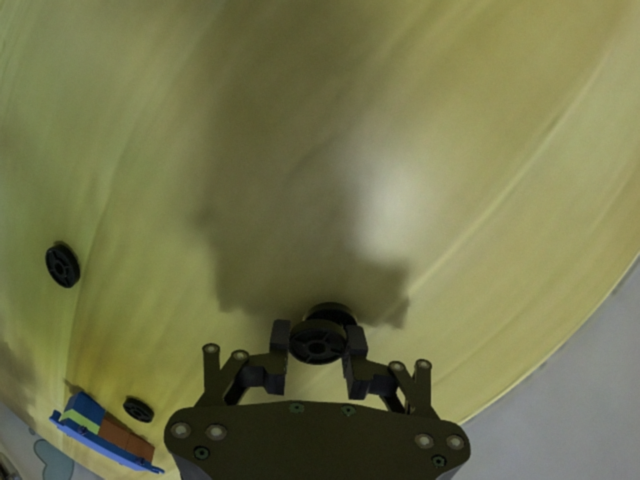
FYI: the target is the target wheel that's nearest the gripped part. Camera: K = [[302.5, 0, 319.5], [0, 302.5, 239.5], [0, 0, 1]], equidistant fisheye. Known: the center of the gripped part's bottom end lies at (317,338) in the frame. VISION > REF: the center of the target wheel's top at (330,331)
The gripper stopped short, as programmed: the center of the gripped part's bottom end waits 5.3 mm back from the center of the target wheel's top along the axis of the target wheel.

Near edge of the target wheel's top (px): (330,308)
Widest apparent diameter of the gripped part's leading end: 58 px
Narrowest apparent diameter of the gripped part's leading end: 38 px
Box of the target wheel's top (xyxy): [301, 309, 357, 351]
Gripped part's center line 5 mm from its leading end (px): (317,346)
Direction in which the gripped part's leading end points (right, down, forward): [0.00, -0.50, 0.86]
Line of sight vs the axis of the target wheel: 41 degrees
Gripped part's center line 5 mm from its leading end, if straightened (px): (317,345)
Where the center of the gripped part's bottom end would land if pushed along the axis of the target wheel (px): (317,331)

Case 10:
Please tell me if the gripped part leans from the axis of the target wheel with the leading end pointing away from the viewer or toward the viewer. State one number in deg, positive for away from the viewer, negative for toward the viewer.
-7

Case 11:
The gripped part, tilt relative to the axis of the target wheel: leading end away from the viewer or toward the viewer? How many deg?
Toward, 7 degrees
